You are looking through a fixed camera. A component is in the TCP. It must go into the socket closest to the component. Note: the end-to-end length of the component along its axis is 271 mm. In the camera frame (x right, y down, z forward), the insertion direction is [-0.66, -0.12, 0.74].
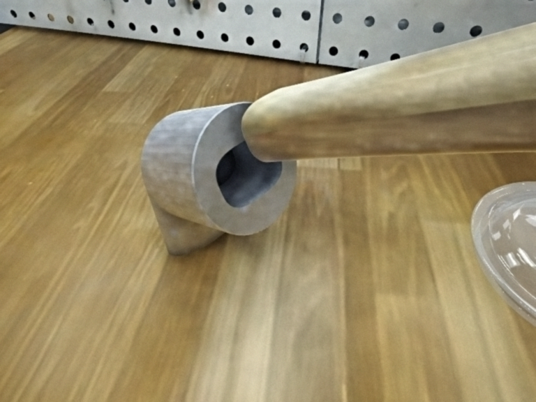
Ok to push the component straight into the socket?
No. Swing the component's tail end 3 degrees toward the bottom of the picture and 3 degrees further from the camera, pivoting on its leading end. Move the component 15.0 mm toward the bottom of the picture and 2.4 mm nearer to the camera. Then guide it straight in.
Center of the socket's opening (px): [251, 170]
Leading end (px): [274, 124]
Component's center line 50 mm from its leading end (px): [426, 101]
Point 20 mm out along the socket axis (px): [293, 174]
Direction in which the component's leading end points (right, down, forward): [-0.61, -0.08, 0.79]
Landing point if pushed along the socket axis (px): [257, 125]
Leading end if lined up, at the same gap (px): [268, 171]
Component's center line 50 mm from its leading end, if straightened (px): [432, 115]
